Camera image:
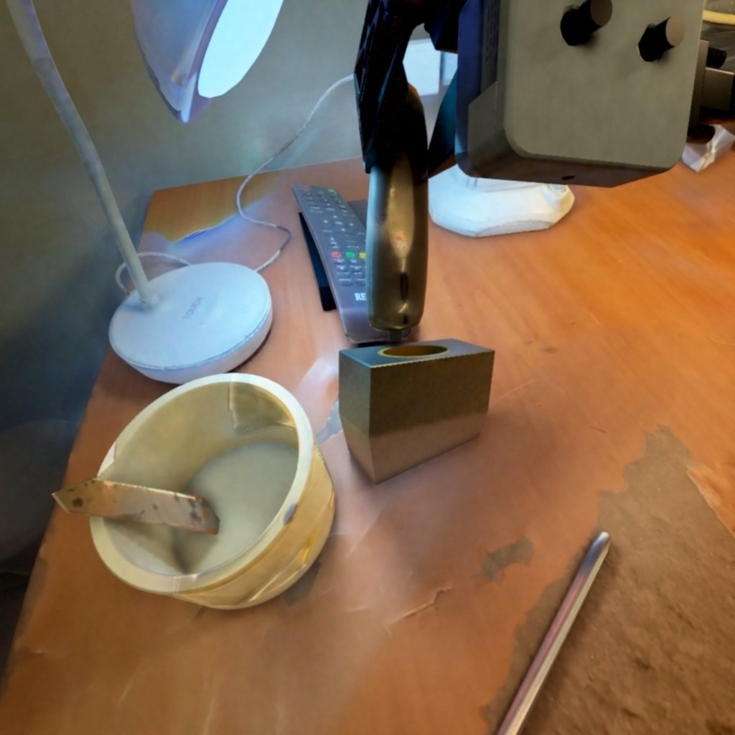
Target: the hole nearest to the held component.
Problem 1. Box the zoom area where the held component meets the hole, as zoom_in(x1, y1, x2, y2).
zoom_in(220, 20, 610, 410)
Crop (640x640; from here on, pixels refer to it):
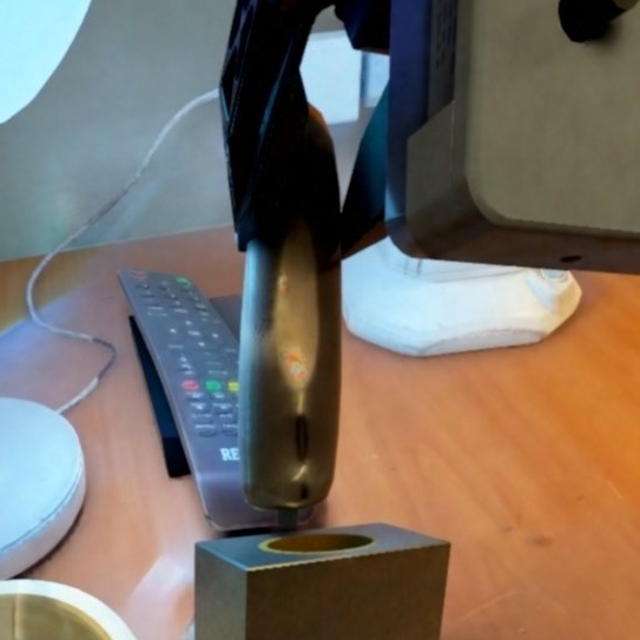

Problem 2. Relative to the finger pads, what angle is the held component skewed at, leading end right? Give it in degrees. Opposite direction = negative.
1

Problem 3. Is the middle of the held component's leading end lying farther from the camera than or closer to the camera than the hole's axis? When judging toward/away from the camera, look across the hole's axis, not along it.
farther

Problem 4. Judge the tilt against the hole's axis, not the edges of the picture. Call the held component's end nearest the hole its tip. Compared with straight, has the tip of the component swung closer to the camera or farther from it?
farther

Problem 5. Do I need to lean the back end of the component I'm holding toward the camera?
No.

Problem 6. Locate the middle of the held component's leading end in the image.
[287, 525]

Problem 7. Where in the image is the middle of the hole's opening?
[321, 542]

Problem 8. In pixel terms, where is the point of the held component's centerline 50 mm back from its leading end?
[291, 374]

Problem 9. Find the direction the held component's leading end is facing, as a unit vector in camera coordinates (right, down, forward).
[-0.01, 0.95, 0.31]

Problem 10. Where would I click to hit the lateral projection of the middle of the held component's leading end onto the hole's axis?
[321, 537]

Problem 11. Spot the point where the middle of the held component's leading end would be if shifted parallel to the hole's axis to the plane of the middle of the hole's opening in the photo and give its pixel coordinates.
[286, 530]
